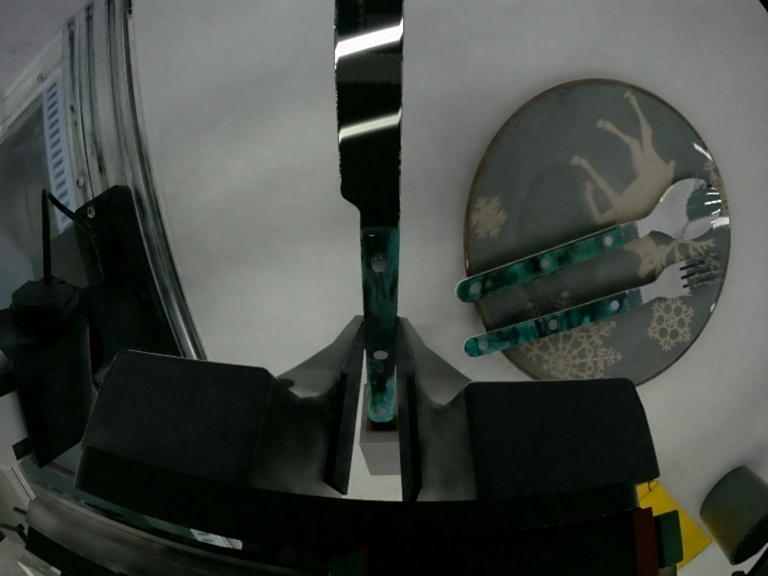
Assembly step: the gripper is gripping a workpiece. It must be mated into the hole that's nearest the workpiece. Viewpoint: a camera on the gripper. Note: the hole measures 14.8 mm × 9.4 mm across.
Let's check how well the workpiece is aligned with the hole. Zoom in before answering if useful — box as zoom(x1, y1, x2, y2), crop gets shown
zoom(330, 340, 440, 450)
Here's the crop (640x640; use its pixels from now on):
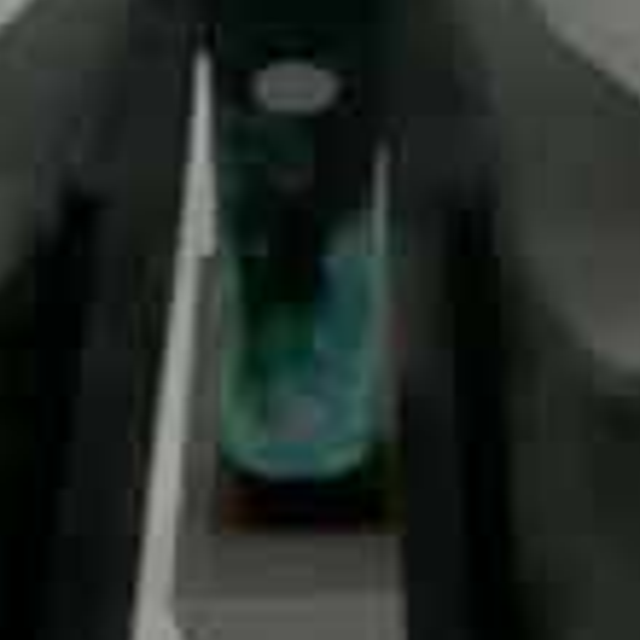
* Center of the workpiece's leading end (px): (298, 446)
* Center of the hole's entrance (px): (309, 487)
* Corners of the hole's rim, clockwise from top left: (234, 448), (387, 443), (386, 526), (228, 530)
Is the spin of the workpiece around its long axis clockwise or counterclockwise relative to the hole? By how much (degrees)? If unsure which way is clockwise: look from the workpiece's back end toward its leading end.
1.3° counterclockwise
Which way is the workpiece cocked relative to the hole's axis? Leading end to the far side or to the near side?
Far side
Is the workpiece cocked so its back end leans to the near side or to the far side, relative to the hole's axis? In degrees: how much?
4.9° to the near side
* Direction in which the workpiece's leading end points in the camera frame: [0.00, 0.75, 0.66]
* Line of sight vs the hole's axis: 32.2°
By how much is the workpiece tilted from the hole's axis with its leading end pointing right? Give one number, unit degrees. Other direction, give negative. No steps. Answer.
-5.9
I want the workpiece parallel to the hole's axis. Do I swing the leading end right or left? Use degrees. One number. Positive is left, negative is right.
-5.9
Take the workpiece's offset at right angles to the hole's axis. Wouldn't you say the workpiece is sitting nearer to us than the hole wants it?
No
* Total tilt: 7.7°
